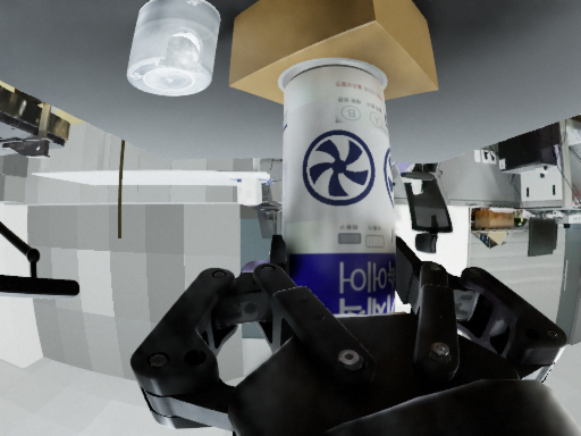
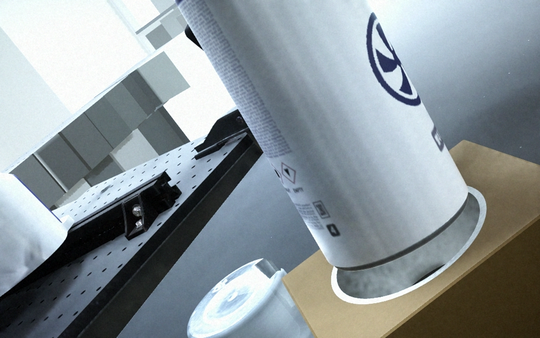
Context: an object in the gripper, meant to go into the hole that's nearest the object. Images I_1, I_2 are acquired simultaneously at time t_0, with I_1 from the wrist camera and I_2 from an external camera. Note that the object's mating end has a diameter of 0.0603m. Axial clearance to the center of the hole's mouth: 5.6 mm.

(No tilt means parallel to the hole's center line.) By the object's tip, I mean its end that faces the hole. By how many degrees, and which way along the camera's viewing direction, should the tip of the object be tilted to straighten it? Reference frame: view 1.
9° toward the camera

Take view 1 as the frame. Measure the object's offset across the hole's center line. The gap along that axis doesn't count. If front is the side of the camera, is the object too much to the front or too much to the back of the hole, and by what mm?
Too much to the front, 1.1 mm.

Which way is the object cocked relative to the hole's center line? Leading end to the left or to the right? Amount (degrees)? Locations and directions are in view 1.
left, 1°
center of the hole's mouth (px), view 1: [332, 84]
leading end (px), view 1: [333, 91]
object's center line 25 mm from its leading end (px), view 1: [335, 127]
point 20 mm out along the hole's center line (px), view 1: [333, 113]
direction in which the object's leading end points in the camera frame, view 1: [0.01, -0.99, 0.15]
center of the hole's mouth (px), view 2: [404, 240]
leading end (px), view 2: [398, 227]
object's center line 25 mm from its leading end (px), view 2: [367, 173]
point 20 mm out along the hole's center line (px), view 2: [377, 201]
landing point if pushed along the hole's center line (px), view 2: [405, 238]
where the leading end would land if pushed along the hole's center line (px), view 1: [333, 83]

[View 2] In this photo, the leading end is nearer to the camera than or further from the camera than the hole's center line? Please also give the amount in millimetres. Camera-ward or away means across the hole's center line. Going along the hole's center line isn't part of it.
further, 0.8 mm

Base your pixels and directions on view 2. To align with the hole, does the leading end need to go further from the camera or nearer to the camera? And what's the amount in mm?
nearer, 0.8 mm
